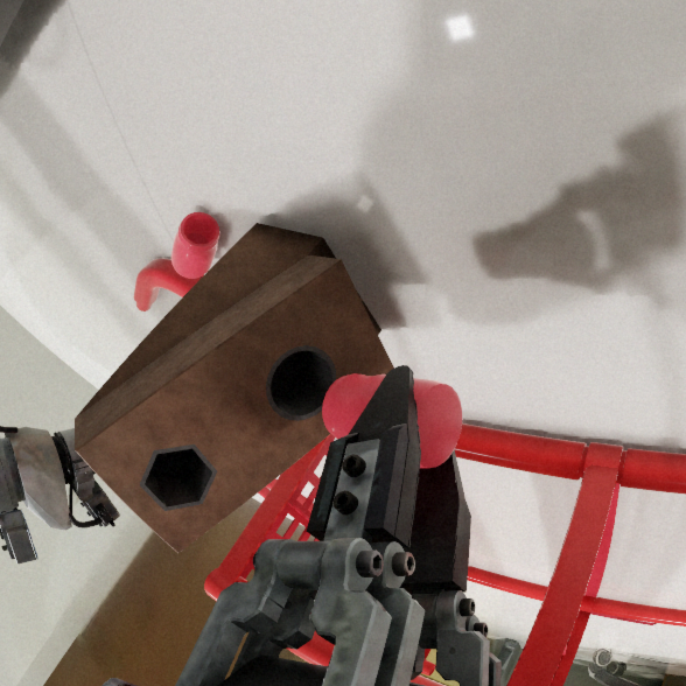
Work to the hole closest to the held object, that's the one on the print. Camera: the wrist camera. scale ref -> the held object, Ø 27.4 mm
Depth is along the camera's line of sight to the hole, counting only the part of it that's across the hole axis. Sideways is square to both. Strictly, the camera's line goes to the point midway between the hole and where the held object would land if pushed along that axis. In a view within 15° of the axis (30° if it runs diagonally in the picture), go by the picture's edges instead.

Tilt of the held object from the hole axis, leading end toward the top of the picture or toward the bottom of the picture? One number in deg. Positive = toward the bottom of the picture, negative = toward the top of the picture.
+13

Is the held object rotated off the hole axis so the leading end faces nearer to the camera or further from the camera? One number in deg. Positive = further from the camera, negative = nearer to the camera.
-3

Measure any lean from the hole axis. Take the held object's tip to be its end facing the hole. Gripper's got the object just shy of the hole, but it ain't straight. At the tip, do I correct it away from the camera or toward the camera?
Away
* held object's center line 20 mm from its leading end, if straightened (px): (380,426)
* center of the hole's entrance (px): (302,384)
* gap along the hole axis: 34 mm
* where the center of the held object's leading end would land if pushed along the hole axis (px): (304,380)
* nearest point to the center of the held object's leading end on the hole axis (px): (345,411)

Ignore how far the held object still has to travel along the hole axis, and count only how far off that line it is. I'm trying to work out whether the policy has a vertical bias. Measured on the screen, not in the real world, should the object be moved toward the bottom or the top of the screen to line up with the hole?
Bottom

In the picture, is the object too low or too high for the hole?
It's too high in the picture.
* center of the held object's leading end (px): (347,407)
